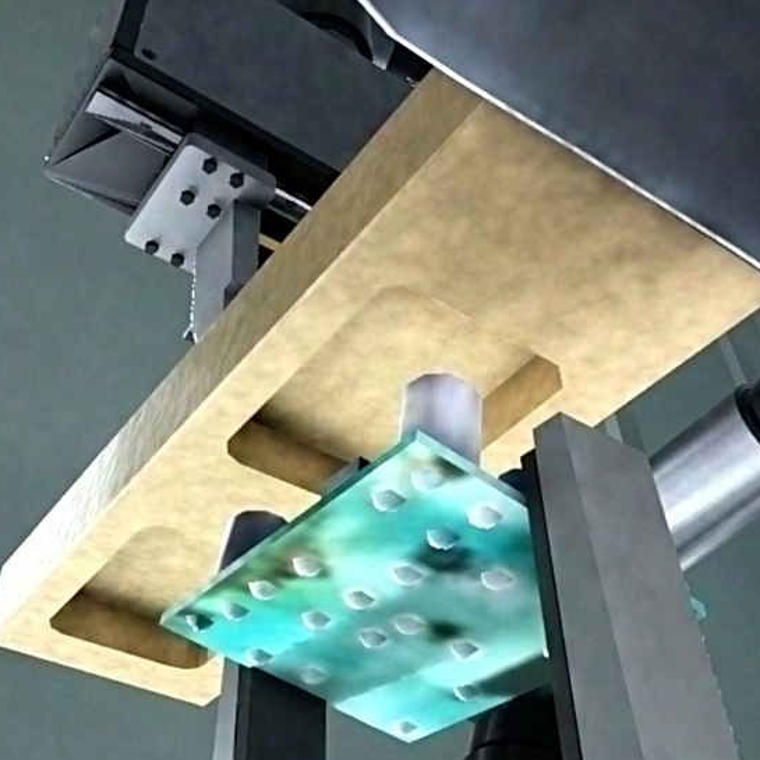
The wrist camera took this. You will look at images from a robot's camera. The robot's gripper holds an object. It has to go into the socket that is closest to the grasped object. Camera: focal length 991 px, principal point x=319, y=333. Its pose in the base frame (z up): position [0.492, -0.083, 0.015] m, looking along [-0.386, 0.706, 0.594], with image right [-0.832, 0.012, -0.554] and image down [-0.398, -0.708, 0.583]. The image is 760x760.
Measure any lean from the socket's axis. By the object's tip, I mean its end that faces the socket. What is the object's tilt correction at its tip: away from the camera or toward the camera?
The tip needs 1.9° toward the camera.

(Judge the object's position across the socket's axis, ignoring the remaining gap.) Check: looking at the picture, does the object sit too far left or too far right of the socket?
Too far right

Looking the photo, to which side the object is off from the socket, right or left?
Right

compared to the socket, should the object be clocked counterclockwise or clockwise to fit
counterclockwise

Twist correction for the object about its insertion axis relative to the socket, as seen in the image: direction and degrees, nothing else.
counterclockwise 2.2°

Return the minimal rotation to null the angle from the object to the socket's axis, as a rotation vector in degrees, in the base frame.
[3, 0, -7]

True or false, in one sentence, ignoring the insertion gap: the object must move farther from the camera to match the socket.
True, it must move farther from the camera.

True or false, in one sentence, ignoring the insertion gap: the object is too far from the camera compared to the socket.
False, it is not too far from the camera.

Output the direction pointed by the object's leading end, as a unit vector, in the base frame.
[-0.12, 0.99, -0.05]

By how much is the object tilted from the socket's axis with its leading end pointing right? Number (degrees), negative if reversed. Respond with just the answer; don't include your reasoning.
7.2

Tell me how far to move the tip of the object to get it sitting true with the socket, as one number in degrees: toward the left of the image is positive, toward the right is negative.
7.2°

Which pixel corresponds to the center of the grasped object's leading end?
x=416, y=510

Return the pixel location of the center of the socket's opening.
x=389, y=416

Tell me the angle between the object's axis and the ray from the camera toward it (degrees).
53.7 degrees

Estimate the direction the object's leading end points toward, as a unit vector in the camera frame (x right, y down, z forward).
[0.14, -0.69, 0.71]

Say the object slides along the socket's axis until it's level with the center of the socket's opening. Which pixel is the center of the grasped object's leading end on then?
x=405, y=341
